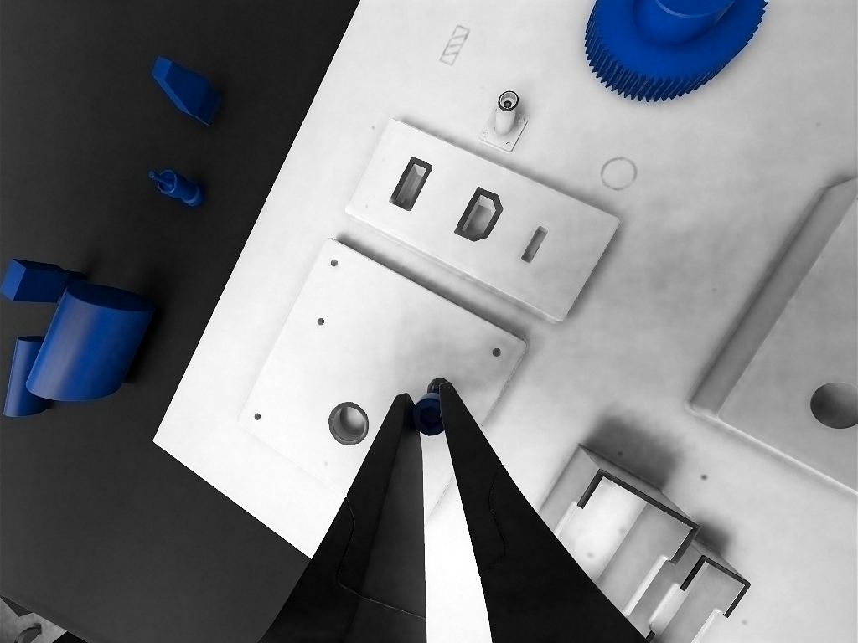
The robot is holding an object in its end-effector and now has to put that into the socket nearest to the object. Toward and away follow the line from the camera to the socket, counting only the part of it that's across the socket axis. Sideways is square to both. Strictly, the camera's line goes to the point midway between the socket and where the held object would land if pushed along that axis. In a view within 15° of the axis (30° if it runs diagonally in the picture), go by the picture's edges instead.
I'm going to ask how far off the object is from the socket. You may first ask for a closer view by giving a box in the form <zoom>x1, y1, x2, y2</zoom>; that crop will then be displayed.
<zoom>380, 340, 480, 440</zoom>
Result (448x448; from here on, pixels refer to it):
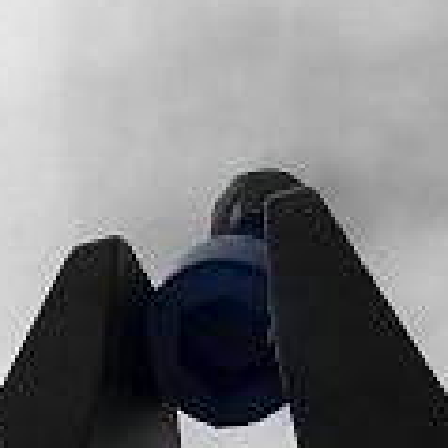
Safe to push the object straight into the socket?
Yes. It's lined up and straight, so push it straight in.
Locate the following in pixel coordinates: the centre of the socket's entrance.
(270,231)
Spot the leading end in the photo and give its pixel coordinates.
(266,249)
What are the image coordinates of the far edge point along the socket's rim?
(255,269)
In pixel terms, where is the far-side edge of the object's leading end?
(251,287)
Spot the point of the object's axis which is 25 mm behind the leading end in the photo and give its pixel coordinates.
(230,330)
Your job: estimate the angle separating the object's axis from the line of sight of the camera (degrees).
16 deg
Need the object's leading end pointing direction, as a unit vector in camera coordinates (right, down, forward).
[0.15, 0.03, 0.99]
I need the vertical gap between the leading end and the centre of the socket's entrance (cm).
0.62 cm
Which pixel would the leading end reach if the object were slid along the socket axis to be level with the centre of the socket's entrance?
(272,232)
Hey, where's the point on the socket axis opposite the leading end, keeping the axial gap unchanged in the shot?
(263,247)
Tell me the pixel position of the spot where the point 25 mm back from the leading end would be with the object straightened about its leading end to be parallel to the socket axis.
(231,340)
